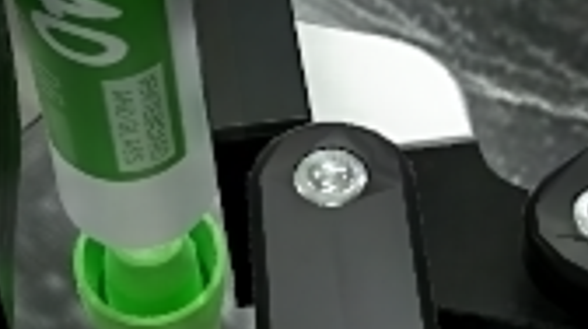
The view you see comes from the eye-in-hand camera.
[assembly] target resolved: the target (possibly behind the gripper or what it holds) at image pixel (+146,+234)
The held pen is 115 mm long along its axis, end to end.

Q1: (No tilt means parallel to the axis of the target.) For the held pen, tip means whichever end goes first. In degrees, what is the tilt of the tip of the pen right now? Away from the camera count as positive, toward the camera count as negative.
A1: +5°
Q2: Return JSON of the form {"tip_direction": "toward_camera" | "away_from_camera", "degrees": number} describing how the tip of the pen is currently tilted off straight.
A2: {"tip_direction": "away_from_camera", "degrees": 5}
